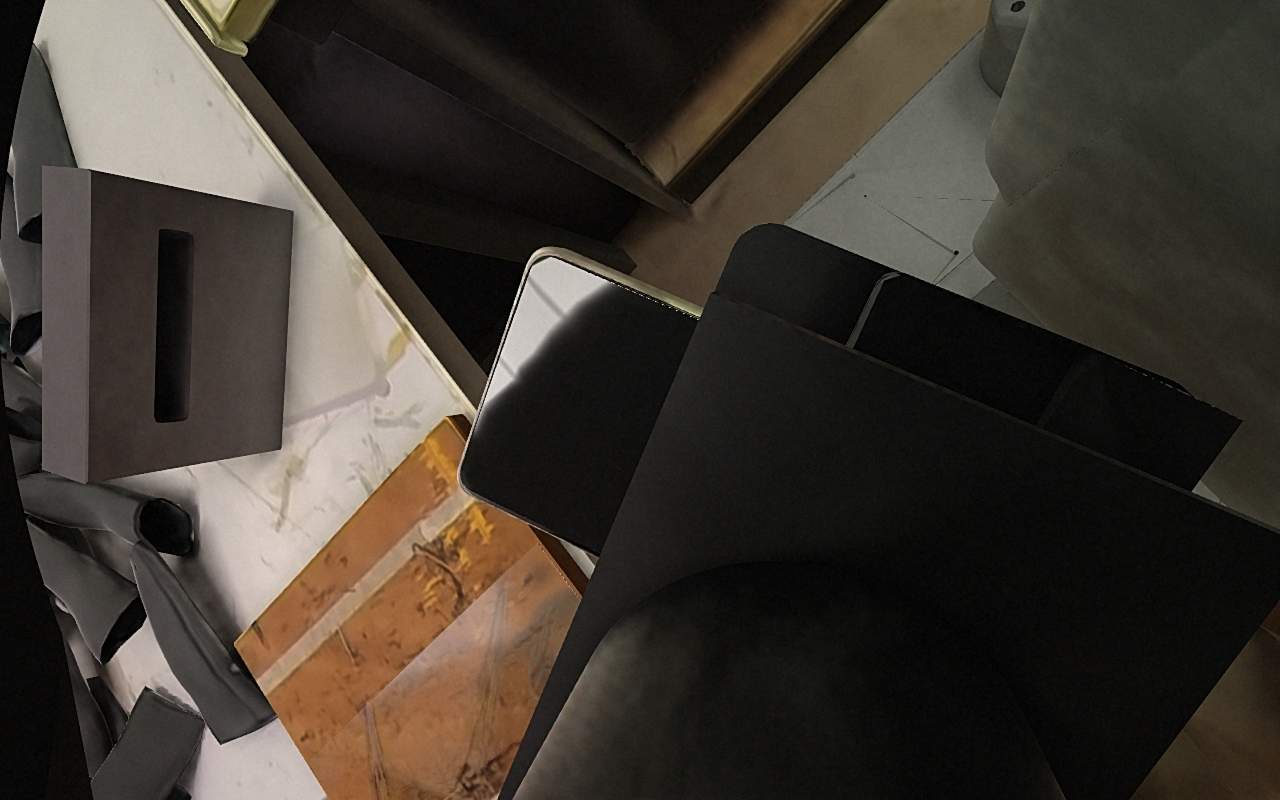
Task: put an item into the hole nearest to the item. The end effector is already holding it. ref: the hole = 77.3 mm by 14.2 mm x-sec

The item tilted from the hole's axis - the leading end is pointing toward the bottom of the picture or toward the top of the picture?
Up
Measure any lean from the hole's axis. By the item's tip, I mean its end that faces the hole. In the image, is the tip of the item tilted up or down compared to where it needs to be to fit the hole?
up
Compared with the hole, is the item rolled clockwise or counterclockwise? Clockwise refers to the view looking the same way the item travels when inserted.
Counterclockwise
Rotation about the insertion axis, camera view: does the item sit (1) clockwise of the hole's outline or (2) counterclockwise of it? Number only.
2
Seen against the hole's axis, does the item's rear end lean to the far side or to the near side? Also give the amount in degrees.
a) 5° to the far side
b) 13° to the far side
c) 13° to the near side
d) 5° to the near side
b
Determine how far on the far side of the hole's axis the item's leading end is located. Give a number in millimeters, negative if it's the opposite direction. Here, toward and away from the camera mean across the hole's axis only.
-23
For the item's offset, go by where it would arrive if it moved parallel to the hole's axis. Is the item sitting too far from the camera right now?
No
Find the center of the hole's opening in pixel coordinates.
[174, 328]
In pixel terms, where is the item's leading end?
[496, 368]
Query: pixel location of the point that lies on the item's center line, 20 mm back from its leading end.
[559, 397]
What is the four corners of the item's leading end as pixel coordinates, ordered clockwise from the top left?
[527, 248], [544, 249], [469, 469], [450, 482]
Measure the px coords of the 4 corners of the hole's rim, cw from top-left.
[158, 227], [194, 232], [189, 420], [153, 424]
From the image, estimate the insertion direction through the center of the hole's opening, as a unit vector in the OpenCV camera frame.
[-0.92, -0.17, 0.36]
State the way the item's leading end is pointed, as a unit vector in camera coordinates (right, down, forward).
[-0.90, -0.41, 0.13]
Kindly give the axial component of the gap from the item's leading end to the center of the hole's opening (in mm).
167
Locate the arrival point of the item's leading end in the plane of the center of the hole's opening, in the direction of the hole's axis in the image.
[115, 299]
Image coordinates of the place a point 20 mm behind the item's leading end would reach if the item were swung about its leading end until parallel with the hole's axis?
[558, 379]
